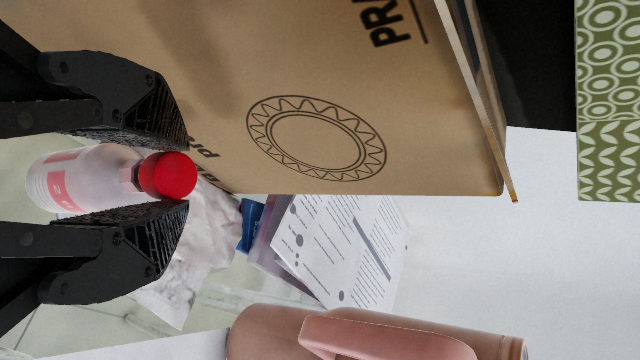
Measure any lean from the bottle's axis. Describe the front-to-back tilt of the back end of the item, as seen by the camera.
Leaning toward the camera

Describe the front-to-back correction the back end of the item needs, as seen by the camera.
Leaning away from the camera

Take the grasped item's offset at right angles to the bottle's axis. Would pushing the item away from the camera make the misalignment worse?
No
